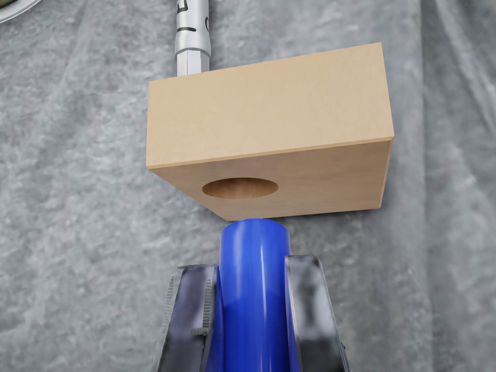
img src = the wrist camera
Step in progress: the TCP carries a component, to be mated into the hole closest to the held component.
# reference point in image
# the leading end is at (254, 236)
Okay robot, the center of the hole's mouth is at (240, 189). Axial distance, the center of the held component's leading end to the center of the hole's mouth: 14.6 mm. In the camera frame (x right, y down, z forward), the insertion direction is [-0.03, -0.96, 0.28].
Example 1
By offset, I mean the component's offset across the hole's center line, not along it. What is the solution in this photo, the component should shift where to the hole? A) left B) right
A

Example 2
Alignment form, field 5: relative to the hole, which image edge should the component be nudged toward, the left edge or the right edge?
Left edge

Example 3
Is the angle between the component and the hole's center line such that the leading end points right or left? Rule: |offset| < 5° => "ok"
ok

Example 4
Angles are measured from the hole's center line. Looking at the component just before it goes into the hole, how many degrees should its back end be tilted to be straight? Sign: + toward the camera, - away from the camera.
-21°

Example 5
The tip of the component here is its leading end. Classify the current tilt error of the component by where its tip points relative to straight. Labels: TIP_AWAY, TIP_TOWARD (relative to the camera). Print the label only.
TIP_AWAY

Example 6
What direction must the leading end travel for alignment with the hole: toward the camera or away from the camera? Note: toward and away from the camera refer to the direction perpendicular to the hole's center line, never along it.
Away

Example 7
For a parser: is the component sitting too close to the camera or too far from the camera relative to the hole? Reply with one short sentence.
It is too close to the camera.

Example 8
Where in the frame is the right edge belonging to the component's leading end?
(289, 235)

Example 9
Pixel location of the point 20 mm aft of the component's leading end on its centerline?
(256, 316)

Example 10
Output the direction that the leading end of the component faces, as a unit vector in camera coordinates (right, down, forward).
[-0.01, -0.79, 0.61]

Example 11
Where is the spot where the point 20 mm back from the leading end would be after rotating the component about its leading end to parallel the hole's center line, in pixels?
(258, 321)

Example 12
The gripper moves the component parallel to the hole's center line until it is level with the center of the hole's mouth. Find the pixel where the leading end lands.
(252, 179)
